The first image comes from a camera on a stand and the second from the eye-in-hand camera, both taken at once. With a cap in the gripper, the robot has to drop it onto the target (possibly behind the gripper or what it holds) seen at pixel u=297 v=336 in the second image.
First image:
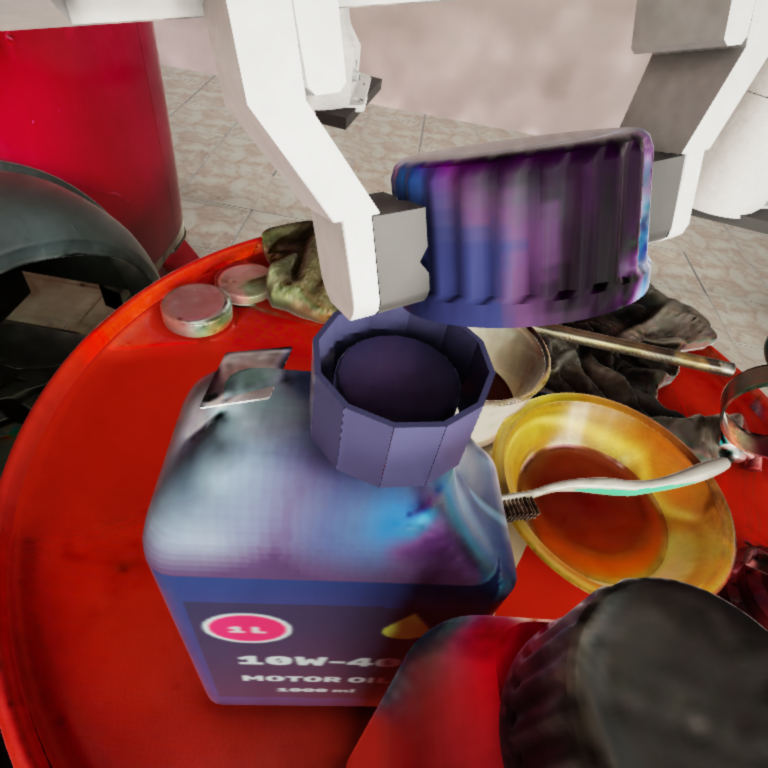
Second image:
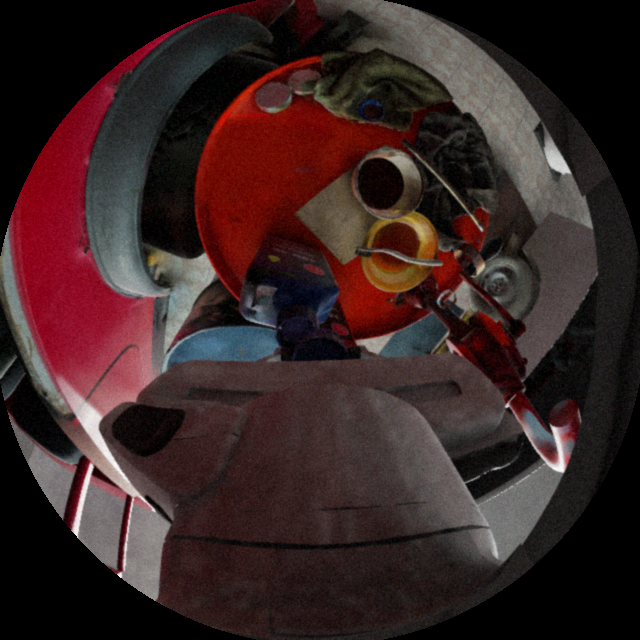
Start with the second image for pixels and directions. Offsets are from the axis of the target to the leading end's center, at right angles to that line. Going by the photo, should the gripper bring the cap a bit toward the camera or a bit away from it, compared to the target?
A bit toward the camera, 7.6 mm.
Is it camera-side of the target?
No.
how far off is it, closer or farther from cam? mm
farther, 7.6 mm
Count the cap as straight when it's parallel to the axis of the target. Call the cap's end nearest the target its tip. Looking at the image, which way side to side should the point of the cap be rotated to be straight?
Left
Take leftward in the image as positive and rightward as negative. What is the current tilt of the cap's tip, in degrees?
-4°
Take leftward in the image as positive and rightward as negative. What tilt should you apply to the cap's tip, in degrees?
4°
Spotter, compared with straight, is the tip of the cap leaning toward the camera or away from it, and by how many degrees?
Away from the camera, 25°
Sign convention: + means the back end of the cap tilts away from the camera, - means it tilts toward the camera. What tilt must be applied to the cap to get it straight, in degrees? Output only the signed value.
+25
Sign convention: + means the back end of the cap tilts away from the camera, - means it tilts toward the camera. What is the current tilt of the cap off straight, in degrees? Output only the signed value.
-25
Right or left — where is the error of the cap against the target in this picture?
Right
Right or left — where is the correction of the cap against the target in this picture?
Left
